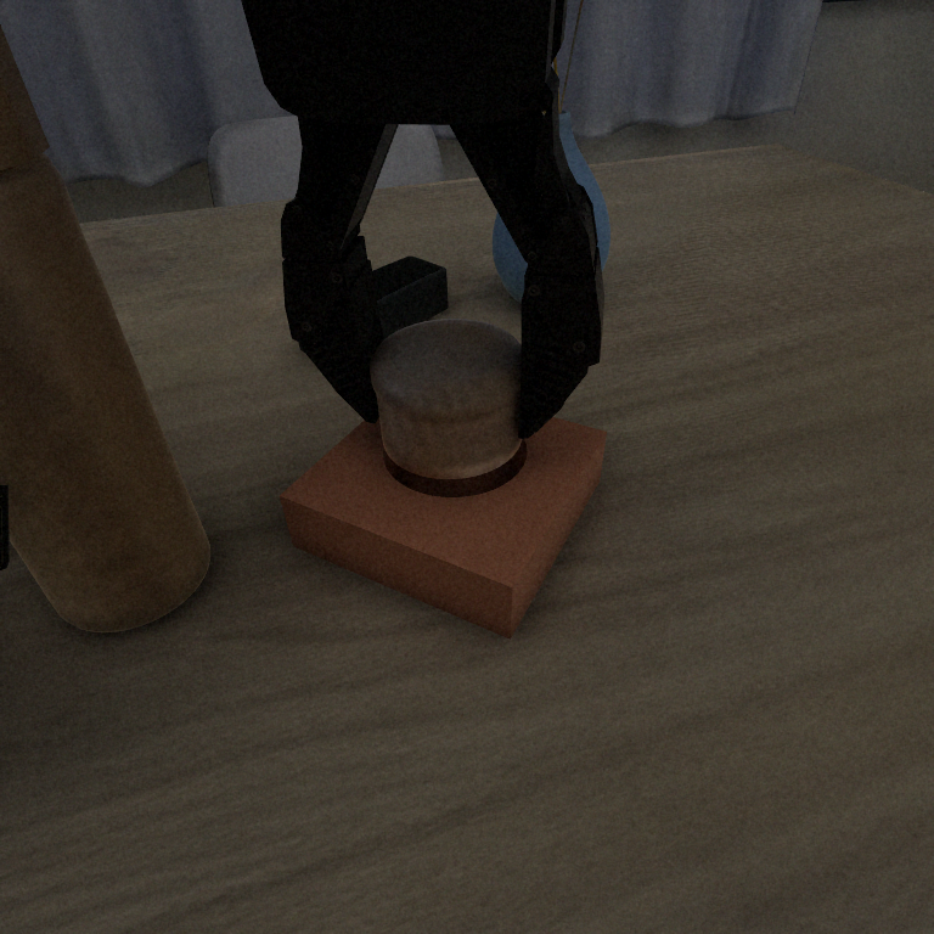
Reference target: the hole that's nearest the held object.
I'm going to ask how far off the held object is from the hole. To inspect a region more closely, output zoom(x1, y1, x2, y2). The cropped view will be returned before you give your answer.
zoom(310, 290, 560, 540)
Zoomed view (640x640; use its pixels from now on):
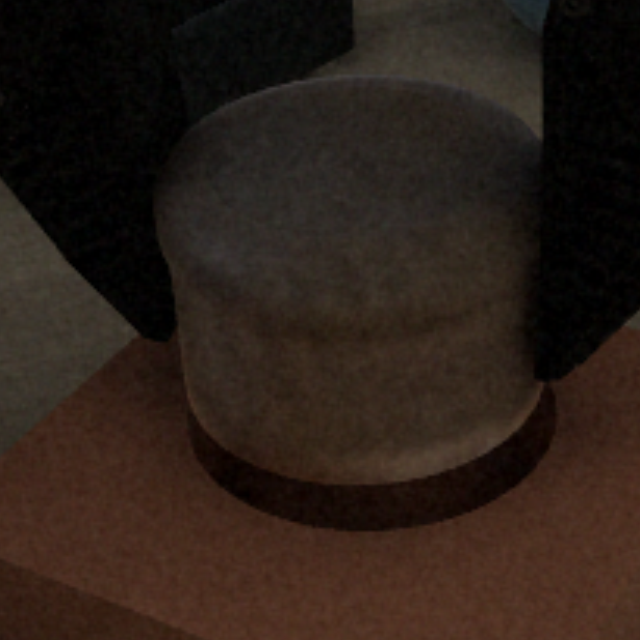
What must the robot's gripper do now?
Shift the held object 1.2 mm toward the viewer. Then guide it straight in.
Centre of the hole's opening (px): (372, 408)
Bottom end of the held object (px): (366, 371)
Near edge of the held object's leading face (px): (370, 489)
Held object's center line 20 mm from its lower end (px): (360, 279)
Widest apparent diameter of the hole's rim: 370 px
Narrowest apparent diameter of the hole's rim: 225 px
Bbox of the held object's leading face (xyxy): [187, 271, 545, 489]
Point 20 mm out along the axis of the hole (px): (368, 317)
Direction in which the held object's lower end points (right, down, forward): [0.03, 0.76, 0.65]
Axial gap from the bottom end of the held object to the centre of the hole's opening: 7.5 mm
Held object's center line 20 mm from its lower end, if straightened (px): (362, 277)
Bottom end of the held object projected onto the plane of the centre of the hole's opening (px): (367, 404)
